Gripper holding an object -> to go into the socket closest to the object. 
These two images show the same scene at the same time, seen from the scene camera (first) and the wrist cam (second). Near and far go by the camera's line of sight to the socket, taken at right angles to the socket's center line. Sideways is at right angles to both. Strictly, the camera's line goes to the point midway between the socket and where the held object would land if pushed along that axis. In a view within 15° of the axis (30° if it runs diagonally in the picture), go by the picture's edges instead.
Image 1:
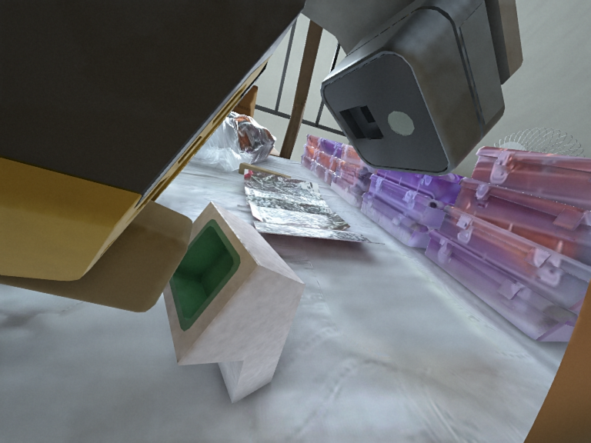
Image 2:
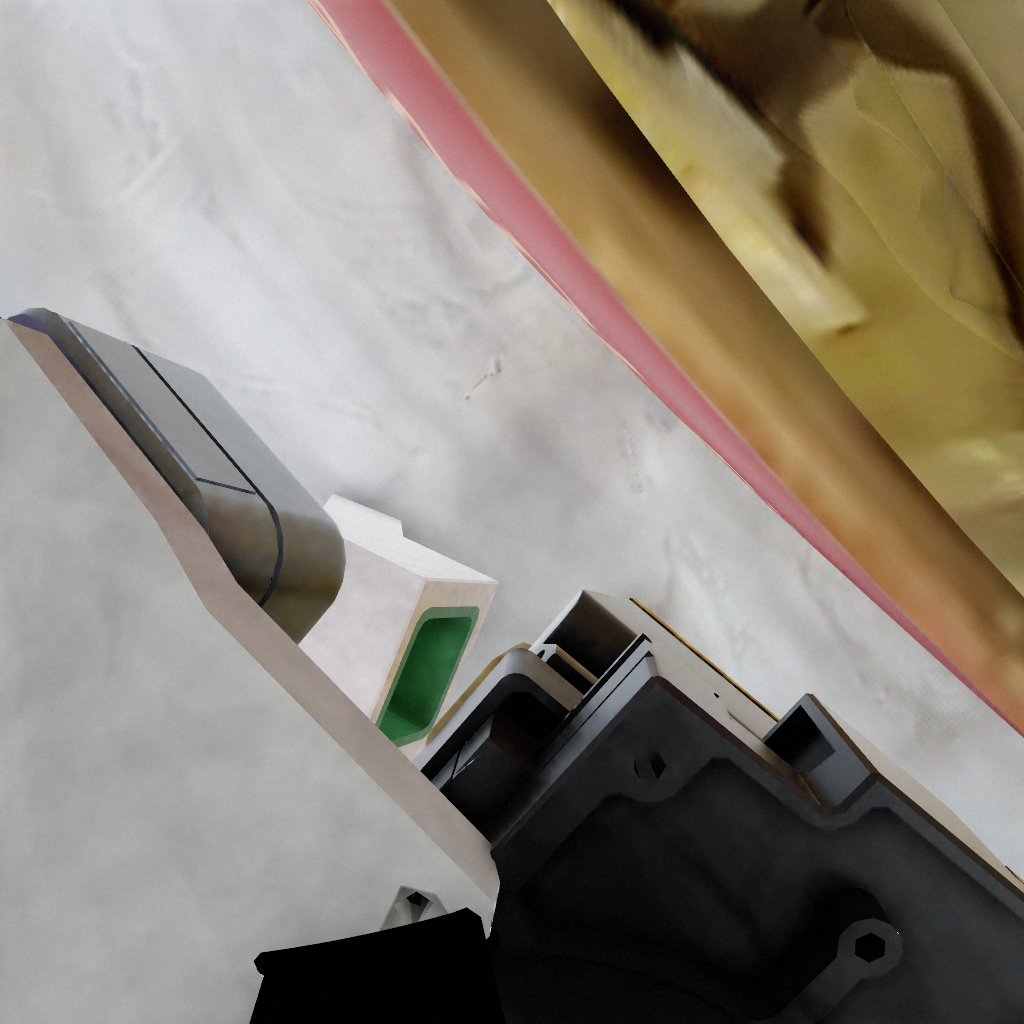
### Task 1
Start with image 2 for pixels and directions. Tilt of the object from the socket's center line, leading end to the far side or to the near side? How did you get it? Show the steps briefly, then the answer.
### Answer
If it were straight, the object would be seen about 72° from end-on
It's seen about 86° from end-on
Its rear end leans 86 - 72 = 14° to the far side, so its leading end points to the near side
=> Near side
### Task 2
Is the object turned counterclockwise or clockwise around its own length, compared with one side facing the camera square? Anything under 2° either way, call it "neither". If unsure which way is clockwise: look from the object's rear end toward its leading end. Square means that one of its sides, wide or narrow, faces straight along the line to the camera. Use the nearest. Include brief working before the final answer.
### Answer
Across its leading end, its midline runs from (435,729) to (511,644)
Square to the camera, that would run from (431,731) to (513,643)
So it's rolled about 19° counterclockwise
=> Counterclockwise
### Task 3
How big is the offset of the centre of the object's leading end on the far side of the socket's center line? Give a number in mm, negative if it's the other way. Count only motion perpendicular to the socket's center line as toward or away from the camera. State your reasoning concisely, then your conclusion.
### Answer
Image 2: leading end at (473,687), socket at (426,677)
Image 1: leading end at (175,261), socket at (199,267)
Let g be the gap along the axis, d the offset away from image 2's camera, and s the offset downward in image 2
s ≈ -2.9 mm
In image 2 it looks 9.6 mm out along the axis: 0.93 g + 0.37 d = 9.6
In image 1 it looks 0.3 mm across the axis (down is positive): 0.71 d - 0.7 s = 0.3
Solving: g = 11.3 mm, d = -2.4 mm
=> -2.4
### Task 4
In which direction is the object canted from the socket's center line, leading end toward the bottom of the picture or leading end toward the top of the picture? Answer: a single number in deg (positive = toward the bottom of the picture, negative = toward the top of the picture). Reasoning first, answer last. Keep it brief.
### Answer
Leading end at (473,687)
10 mm back along its center line: (508,720)
If it were straight, that would be at (514,709)
The difference has a component of 13.4 px toward the bottom of the picture
At about 4.99 px/mm, that's 13.4 / 4.99 = 2.7 mm
Its rear end leans asin(2.7 / 10) = 16° that way, so its leading end points toward the top of the picture
=> -16
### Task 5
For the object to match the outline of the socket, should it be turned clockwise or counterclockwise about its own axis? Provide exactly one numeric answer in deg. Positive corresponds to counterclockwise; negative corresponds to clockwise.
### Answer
0
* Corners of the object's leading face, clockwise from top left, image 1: (195,219), (190,248), (149,316), (165,270)
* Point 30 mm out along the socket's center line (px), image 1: (105,237)
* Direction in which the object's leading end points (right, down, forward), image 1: [0.76, 0.44, 0.47]
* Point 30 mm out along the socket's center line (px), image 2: (547,743)
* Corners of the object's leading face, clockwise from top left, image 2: (497,652), (523,636), (452,717), (417,743)
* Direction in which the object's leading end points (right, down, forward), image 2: [-0.73, -0.66, 0.19]
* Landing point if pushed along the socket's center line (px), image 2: (429,663)
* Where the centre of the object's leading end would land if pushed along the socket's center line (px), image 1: (204,270)
